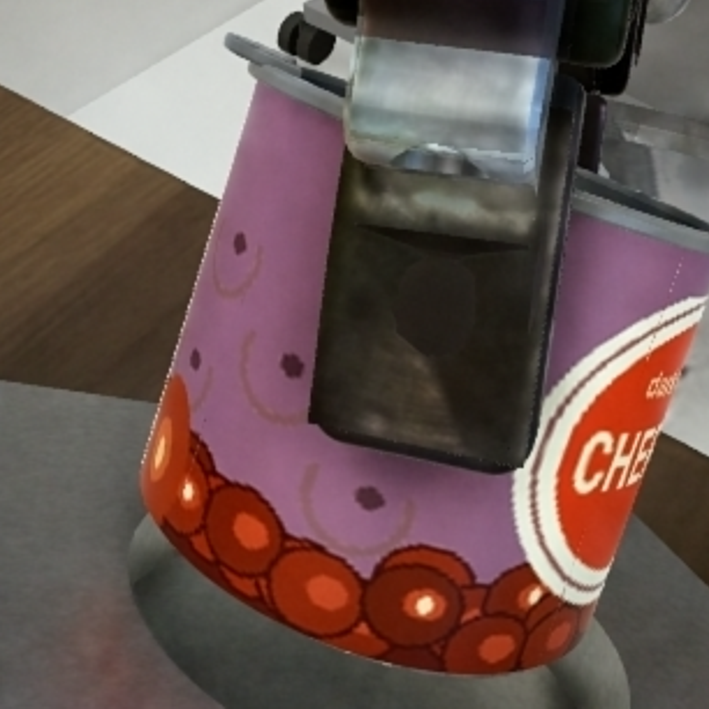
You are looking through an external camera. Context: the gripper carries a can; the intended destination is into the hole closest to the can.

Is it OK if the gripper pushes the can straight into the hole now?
Not yet. Tilt the can's tail end 2 degrees left, pivoting on its leading end. Move the can 5.5 mm right and 5.7 mm to the near side. Then push it straight in.

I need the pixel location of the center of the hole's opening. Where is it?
(385, 599)

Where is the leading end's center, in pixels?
(364, 530)

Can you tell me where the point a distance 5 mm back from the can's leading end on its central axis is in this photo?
(377, 496)

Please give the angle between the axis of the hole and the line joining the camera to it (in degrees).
62

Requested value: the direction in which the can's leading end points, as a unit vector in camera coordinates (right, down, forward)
[-0.35, 0.93, 0.06]

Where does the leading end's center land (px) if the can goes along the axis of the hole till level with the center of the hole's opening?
(352, 564)
